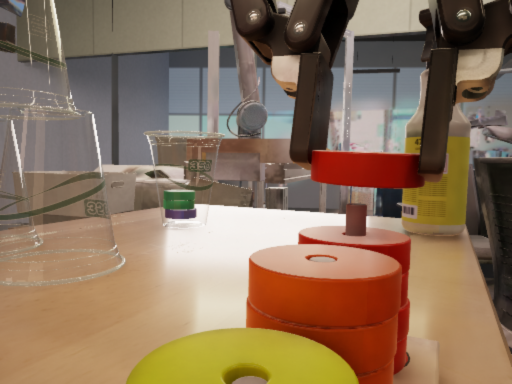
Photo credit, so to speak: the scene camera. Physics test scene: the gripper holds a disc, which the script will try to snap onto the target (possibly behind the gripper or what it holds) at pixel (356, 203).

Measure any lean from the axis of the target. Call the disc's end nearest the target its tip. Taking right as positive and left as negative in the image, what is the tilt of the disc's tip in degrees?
-2°
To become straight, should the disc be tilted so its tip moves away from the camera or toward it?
It should be tilted so its tip moves toward the camera.
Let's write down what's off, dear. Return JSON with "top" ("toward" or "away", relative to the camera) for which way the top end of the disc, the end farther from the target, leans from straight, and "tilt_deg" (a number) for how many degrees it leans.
{"top": "toward", "tilt_deg": 2}
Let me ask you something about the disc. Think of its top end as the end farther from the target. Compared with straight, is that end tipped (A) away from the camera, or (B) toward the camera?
B
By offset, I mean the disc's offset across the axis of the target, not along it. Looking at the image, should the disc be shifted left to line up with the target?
Yes
